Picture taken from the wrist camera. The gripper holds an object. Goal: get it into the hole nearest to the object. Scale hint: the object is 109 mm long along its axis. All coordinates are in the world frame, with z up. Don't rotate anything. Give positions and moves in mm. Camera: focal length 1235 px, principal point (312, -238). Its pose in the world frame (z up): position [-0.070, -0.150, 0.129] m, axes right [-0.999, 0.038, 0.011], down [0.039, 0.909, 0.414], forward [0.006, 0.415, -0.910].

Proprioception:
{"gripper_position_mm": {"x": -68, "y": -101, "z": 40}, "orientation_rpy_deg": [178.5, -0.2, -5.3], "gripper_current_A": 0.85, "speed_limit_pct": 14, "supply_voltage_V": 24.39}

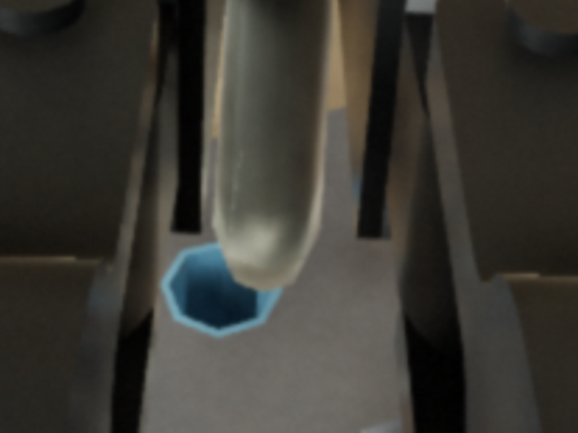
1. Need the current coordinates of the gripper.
{"x": -68, "y": -101, "z": 40}

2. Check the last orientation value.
[178.5, -0.2, -5.3]
